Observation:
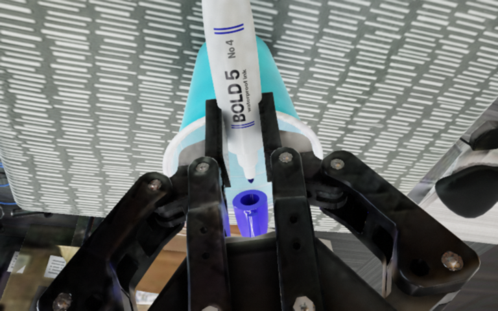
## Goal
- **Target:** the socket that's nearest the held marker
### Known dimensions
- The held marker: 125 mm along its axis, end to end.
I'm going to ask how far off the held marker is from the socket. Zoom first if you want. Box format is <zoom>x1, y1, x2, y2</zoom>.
<zoom>200, 120, 300, 220</zoom>
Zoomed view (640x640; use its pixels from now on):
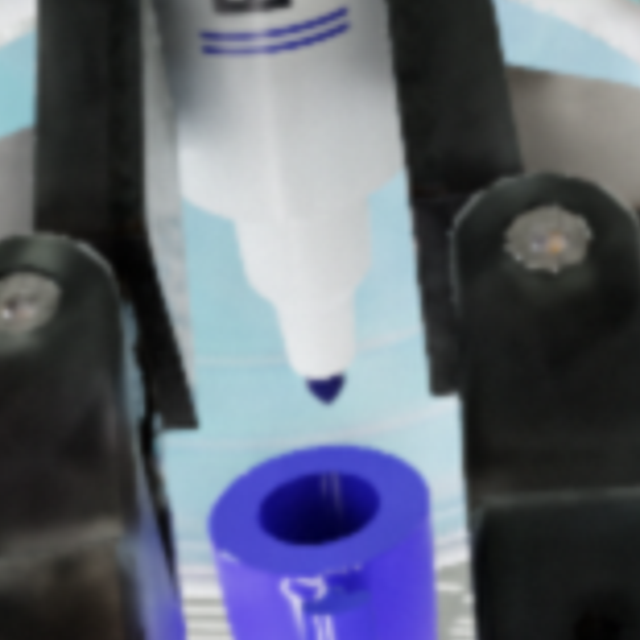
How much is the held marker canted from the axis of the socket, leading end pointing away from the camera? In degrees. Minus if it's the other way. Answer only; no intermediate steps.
+7
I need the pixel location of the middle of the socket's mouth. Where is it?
(318, 509)
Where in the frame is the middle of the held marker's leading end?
(328, 402)
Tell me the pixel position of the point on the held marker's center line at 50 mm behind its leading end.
(277, 56)
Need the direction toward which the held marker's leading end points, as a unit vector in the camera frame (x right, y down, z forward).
[0.09, 0.60, 0.80]
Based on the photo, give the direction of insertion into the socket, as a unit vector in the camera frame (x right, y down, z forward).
[0.09, 0.69, 0.72]
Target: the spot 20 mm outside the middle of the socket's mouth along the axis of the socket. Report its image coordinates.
(300, 381)
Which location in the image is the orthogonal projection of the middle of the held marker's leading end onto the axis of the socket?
(303, 405)
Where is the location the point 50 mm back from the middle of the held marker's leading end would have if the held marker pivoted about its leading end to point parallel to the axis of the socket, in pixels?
(276, 4)
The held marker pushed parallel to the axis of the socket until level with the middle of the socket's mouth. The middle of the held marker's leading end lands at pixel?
(342, 506)
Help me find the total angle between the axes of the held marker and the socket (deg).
7°
